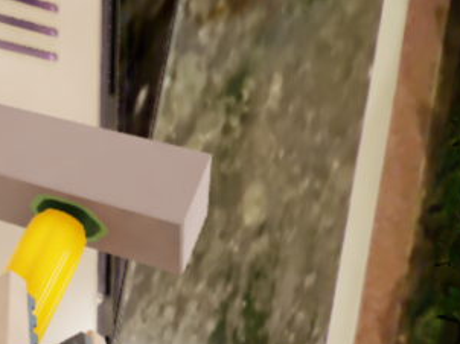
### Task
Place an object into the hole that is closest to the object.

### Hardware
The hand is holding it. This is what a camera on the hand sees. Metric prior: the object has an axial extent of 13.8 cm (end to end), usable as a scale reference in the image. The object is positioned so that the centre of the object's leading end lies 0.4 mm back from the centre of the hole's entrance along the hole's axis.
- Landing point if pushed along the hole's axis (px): (66, 217)
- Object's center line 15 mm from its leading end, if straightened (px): (36, 281)

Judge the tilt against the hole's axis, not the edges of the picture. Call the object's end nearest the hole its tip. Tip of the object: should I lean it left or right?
Left.

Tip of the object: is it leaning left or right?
Right.
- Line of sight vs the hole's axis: 66°
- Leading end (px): (65, 219)
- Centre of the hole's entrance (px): (68, 218)
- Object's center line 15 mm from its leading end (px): (33, 281)

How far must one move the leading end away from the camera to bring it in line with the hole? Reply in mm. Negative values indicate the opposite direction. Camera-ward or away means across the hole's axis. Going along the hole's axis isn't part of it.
0
